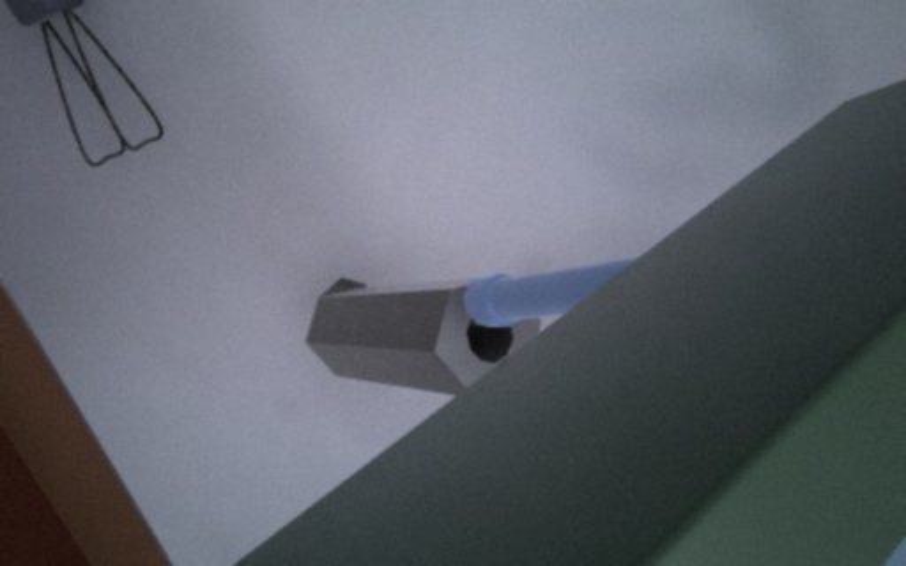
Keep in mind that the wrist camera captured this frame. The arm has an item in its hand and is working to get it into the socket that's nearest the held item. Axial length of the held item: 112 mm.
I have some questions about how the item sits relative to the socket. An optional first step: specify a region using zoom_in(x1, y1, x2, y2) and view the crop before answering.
zoom_in(400, 150, 640, 390)
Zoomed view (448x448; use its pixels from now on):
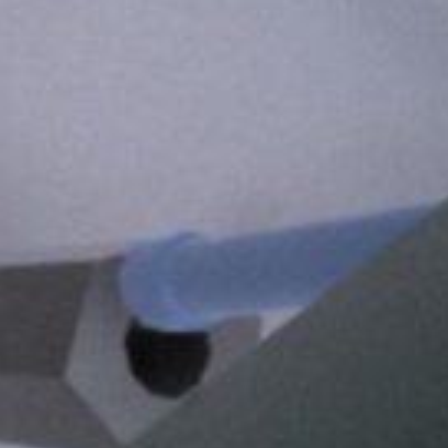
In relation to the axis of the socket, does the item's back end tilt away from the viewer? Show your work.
Leading end at (155, 284)
30 mm back along its center line: (344, 262)
If it were straight, that would be at (382, 276)
The difference has a component of 36.6 px toward the viewer
At about 13.24 px/mm, that's 36.6 / 13.24 = 2.8 mm
Its back end leans asin(2.8 / 30) = 5° that way, so its leading end points away from the viewer
Answer: no
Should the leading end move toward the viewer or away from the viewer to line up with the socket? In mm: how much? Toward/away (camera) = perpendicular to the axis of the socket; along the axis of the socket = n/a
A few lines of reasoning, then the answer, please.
Leading end at (155, 284), socket at (166, 348)
Gap along the axis ≈ 4.2 mm
Pushed straight in, it lands at (131, 285)
Its miss has a component of 35.9 px toward the viewer
Scale that way ≈ 10.92 px/mm
Offset = 35.9 / 10.92 = 3.3 mm
Answer: away, 3.3 mm
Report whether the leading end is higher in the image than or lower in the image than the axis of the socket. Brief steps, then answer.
Leading end at (155, 284), socket at (166, 348)
Gap along the axis ≈ 4.2 mm
Pushed straight in, it lands at (131, 285)
Its miss has a component of 63.0 px toward the top of the picture
Scale that way ≈ 12.48 px/mm
Offset = 63.0 / 12.48 = 5.0 mm
Answer: higher
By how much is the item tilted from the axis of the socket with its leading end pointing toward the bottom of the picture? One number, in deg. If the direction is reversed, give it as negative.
2
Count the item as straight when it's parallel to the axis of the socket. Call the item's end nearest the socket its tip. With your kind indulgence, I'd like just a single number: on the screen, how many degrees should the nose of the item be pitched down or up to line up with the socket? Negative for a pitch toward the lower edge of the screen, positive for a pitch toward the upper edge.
+2°
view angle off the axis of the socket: 29°
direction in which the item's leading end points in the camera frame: [-0.36, 0.07, 0.93]
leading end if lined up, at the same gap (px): (192, 349)
